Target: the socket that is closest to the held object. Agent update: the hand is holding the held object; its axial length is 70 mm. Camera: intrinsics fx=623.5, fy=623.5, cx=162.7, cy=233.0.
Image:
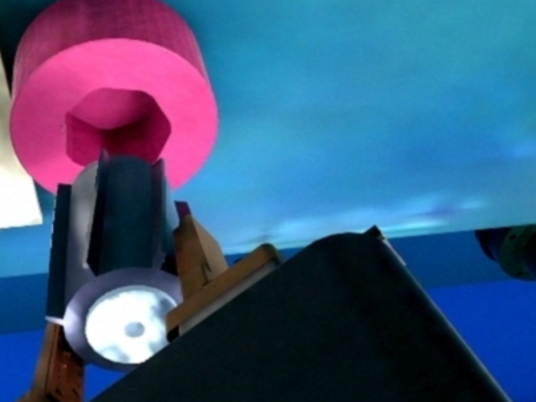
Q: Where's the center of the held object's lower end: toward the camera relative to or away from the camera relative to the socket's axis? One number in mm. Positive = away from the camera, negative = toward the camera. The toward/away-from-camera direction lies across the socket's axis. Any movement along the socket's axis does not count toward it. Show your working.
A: Leading end at [120, 202], socket at [115, 134]
Gap along the axis ≈ 59.2 mm
Pushed straight in, it lands at [110, 110]
Its miss has a component of 24.4 px toward the camera
Scale that way ≈ 1.83 px/mm
Offset = 24.4 / 1.83 = 13.3 mm
So: -13.3
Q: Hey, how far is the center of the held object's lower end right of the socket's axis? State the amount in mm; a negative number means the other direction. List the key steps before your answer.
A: Leading end at [120, 202], socket at [115, 134]
Gap along the axis ≈ 59.2 mm
Pushed straight in, it lands at [110, 110]
Its miss has a component of 3.0 px left
Scale that way ≈ 2.24 px/mm
Offset = 3.0 / 2.24 = 1.3 mm
So: -1.3
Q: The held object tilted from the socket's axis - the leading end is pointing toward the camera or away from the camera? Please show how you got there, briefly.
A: If it were straight, the held object would be seen about 44° from end-on
It's seen about 31° from end-on
Its back end leans 44 - 31 = 13° toward the camera, so its leading end points away from the camera
So: Away
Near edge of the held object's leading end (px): [114, 155]
